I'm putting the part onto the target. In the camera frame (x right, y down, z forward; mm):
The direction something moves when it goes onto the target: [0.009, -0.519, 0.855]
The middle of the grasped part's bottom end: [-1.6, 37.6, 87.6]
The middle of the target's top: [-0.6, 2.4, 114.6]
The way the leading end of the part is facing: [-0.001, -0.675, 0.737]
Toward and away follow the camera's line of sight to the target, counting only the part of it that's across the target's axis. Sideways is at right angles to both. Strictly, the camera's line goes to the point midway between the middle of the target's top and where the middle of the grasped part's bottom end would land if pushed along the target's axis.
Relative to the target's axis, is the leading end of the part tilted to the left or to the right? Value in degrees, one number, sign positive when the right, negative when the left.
-0.9
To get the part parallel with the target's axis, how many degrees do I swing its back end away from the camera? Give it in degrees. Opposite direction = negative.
-11.2
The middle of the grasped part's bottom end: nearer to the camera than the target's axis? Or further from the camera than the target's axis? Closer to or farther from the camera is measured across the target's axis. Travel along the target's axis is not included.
Further
